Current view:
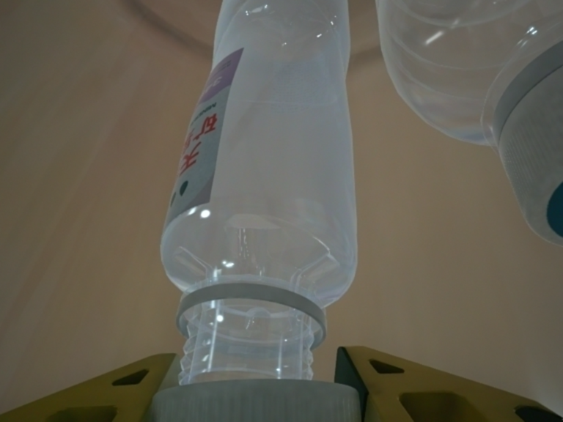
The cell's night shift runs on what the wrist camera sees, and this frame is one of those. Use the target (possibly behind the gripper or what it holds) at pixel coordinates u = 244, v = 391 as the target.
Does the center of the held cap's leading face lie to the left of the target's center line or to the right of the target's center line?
right
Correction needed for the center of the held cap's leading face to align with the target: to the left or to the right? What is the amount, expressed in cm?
left, 0.2 cm
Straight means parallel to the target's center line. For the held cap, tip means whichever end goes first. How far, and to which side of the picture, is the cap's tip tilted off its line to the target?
6° to the left
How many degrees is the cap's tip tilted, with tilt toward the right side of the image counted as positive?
-6°
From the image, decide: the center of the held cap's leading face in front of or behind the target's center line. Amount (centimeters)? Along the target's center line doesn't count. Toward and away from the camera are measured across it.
in front, 1.7 cm
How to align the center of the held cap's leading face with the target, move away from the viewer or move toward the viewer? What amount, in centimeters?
away, 1.7 cm
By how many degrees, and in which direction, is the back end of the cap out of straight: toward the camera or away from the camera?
7°, away from the camera
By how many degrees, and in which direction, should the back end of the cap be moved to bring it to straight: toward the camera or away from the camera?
7°, toward the camera
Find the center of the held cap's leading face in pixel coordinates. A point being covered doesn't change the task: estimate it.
[257, 397]
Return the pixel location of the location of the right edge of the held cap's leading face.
[355, 395]
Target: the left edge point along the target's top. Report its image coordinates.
[175, 385]
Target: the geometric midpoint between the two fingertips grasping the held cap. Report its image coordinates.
[256, 366]
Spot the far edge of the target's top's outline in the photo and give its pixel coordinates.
[243, 409]
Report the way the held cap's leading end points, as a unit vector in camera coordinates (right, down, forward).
[-0.03, -0.86, 0.52]
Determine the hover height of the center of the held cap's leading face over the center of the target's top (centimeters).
0.5 cm
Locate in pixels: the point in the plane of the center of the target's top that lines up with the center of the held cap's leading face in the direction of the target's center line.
[259, 365]
